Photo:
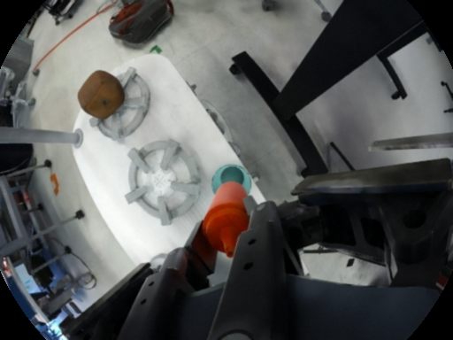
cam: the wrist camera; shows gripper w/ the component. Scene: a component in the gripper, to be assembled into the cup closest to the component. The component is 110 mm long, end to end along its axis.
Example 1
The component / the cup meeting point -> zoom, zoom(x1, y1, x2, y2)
zoom(180, 140, 320, 280)
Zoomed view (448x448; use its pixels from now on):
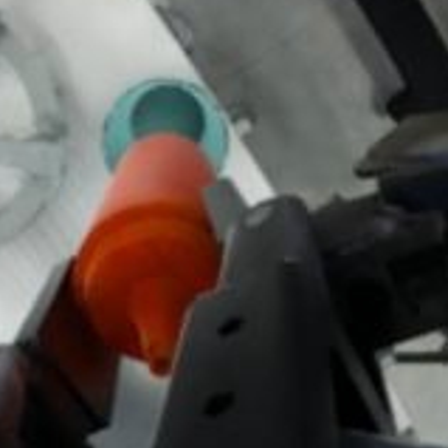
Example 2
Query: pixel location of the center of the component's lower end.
(165, 181)
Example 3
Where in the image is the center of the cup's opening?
(165, 143)
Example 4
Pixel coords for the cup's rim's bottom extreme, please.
(164, 202)
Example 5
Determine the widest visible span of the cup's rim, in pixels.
122
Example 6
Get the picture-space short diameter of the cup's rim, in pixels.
120
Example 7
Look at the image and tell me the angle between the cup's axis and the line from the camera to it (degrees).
9
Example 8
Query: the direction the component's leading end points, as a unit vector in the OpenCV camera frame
[0.04, -0.09, 1.00]
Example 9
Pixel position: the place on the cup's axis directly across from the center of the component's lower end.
(164, 150)
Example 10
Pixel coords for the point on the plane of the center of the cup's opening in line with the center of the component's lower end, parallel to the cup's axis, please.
(166, 172)
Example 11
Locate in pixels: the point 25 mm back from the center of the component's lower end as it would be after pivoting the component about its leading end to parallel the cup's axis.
(163, 200)
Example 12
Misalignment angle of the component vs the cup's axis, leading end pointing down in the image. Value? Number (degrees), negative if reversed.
-1
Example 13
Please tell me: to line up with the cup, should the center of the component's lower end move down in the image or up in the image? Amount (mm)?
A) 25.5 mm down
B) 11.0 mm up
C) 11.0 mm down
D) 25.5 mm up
B
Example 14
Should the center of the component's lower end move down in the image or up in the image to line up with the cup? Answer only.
Up
